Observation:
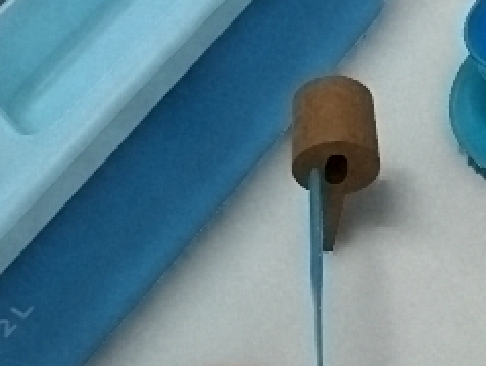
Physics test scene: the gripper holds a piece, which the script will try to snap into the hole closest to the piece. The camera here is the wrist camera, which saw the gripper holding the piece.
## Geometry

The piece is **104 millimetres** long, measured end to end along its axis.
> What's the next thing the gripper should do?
Move the piece 8 mm to the right and 2 mm away from the viewer. Then guide it straight in.
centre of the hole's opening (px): [335, 169]
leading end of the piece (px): [314, 171]
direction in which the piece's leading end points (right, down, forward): [-0.01, -0.63, 0.78]
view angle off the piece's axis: 52°
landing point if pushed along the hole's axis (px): [314, 167]
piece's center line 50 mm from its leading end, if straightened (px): [317, 293]
